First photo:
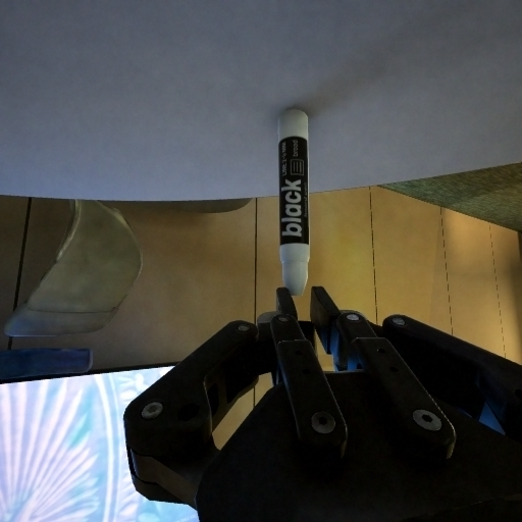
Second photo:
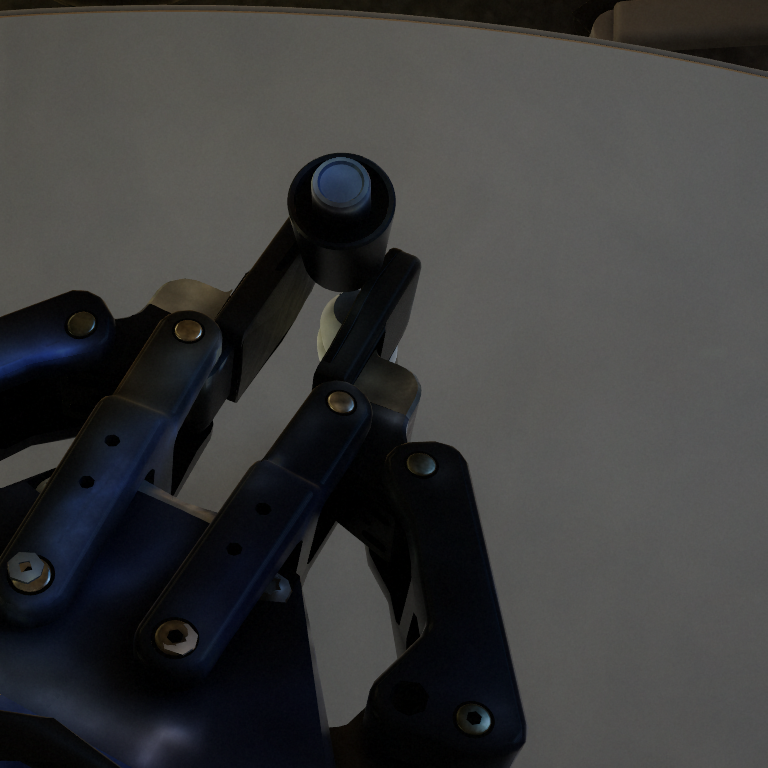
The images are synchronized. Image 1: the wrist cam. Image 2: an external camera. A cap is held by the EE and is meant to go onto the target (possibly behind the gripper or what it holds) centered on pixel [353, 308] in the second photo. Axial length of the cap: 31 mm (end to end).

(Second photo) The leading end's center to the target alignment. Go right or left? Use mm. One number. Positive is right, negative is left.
+1
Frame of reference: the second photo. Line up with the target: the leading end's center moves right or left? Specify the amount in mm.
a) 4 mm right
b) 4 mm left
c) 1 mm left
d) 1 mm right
d
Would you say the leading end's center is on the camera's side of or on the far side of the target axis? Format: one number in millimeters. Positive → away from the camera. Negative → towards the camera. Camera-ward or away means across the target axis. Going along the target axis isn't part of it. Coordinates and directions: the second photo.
+6
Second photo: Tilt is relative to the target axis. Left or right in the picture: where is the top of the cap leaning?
Right
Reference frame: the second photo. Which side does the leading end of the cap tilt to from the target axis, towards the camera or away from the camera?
towards
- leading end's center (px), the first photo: [300, 322]
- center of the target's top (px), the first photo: [295, 295]
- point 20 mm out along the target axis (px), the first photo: [295, 331]
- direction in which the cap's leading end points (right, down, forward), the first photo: [-0.01, -1.00, 0.07]
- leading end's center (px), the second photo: [343, 256]
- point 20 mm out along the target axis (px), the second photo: [350, 275]
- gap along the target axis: 15 mm
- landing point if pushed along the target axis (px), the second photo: [346, 282]
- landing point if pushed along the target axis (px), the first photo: [300, 295]
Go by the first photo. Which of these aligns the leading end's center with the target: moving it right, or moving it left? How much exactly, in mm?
left, 3 mm
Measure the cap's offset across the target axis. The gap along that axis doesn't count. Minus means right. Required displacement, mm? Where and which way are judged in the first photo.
3 mm
